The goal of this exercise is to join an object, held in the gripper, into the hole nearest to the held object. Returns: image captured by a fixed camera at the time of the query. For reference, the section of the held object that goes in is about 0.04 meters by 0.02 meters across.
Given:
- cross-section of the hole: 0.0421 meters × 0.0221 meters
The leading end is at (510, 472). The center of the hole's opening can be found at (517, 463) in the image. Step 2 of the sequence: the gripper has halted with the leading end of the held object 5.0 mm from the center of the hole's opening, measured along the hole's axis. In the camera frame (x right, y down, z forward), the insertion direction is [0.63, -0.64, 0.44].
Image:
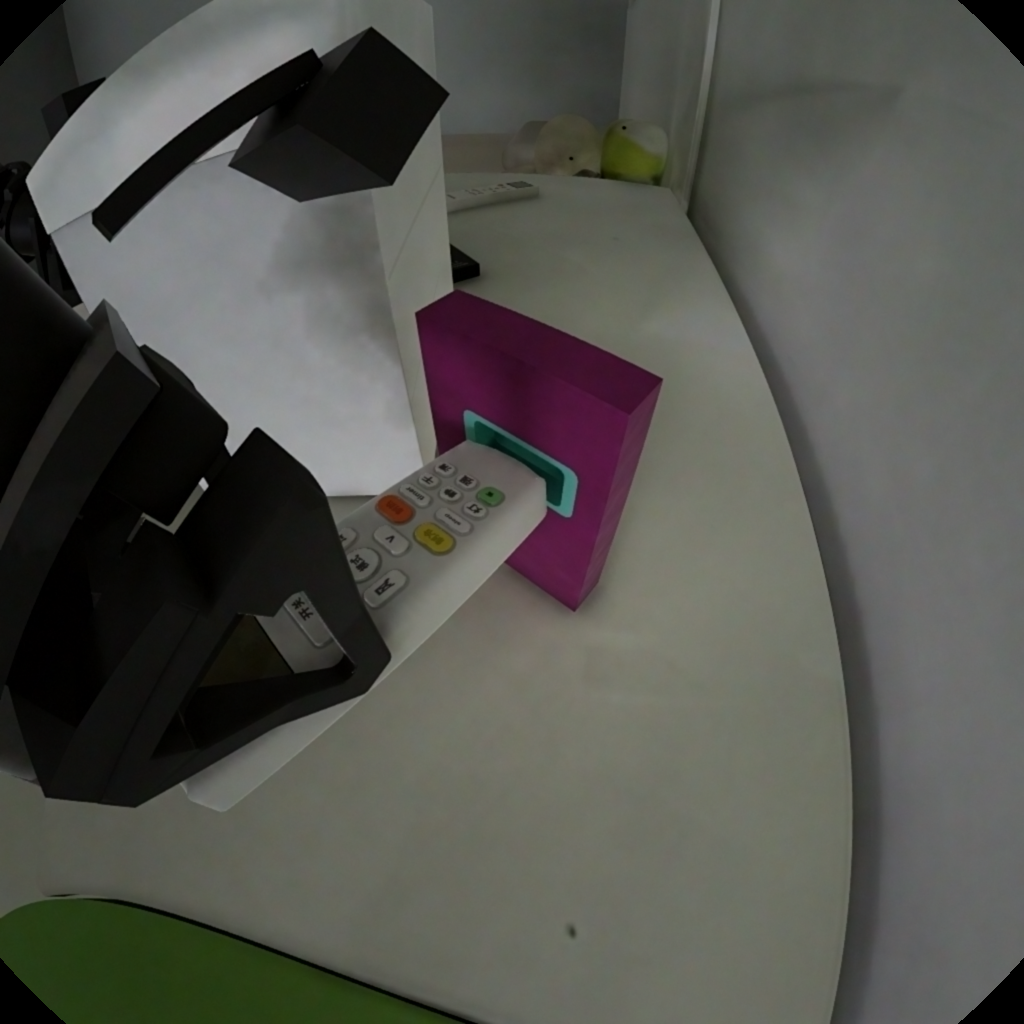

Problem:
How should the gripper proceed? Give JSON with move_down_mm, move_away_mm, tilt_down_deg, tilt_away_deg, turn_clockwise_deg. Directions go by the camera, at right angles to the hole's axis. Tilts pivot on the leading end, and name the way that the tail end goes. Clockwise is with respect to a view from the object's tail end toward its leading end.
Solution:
{"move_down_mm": -1.0, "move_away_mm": 0.6, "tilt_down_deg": 5, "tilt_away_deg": 2, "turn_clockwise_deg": 9}
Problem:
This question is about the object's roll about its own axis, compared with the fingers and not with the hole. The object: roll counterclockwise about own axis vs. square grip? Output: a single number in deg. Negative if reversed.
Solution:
-1
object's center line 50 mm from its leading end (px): (407, 555)
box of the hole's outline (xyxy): [473, 417, 565, 509]
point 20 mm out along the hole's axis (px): (481, 496)
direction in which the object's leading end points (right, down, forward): [0.67, -0.57, 0.48]
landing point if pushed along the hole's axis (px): (519, 464)
